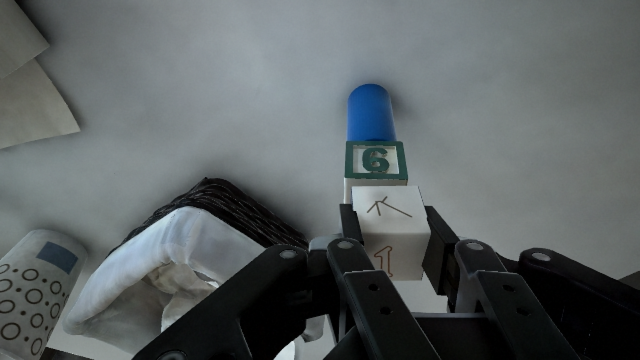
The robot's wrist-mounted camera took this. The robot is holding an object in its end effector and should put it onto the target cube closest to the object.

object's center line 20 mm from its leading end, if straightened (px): (383,243)
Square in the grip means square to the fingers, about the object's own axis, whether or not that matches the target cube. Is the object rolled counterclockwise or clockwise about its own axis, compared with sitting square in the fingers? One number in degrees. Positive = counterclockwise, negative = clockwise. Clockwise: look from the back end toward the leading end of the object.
2
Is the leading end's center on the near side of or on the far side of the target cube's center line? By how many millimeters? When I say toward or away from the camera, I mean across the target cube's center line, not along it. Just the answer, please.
0.2 mm to the near side
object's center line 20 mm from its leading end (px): (387,240)
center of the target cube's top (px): (374,201)
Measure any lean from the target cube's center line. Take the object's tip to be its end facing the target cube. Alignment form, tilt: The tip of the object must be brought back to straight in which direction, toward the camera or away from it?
The tip must be brought back 5° toward the camera.
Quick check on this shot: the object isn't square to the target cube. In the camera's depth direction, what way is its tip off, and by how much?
Away from the camera, 5°
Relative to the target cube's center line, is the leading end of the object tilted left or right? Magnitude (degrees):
5 degrees left
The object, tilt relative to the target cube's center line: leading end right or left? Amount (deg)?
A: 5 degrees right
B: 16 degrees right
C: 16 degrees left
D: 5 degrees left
D
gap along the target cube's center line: 5.6 mm
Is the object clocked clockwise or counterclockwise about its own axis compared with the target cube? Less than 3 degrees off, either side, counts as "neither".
neither
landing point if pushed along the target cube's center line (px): (380,201)
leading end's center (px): (381,209)
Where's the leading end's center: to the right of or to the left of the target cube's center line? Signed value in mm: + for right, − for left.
3.3
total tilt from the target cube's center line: 7 degrees
